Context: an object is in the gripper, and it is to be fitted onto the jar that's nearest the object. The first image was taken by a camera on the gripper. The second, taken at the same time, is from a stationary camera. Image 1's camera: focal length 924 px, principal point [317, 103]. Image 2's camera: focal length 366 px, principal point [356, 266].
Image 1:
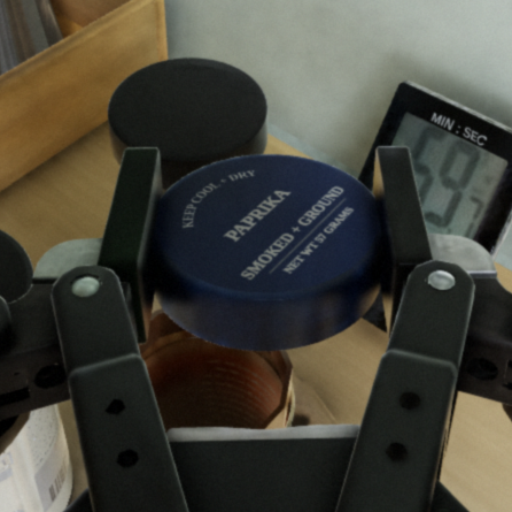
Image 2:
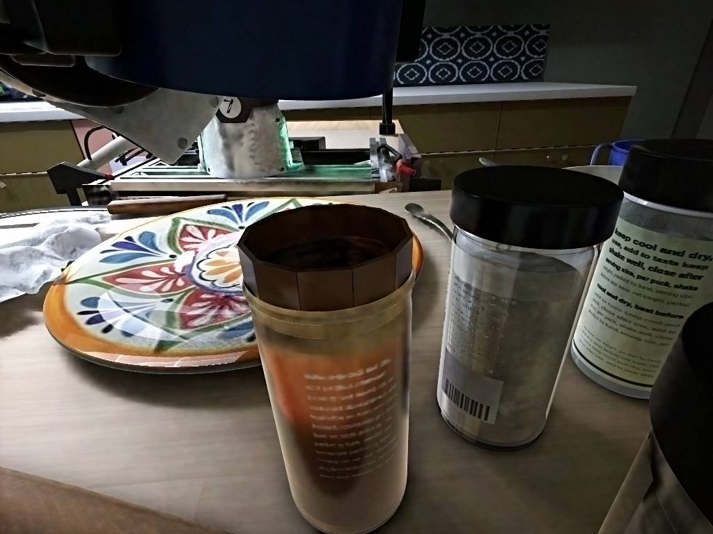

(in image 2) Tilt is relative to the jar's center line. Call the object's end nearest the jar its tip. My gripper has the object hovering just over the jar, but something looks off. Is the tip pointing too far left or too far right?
Too far left.
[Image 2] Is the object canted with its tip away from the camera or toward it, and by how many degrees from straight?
Tip away from the camera, 7°
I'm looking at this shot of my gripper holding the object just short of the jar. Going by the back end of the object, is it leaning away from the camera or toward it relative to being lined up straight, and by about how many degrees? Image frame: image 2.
Toward the camera, 7°
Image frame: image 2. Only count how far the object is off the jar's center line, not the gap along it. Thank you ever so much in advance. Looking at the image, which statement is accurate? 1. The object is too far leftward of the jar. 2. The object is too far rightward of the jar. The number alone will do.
1
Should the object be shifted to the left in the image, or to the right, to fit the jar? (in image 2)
It should be shifted to the right.
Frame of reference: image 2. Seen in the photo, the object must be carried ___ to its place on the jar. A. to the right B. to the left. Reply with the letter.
A
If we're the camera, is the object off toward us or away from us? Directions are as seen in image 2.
toward us
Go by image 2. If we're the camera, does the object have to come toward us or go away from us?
away from us
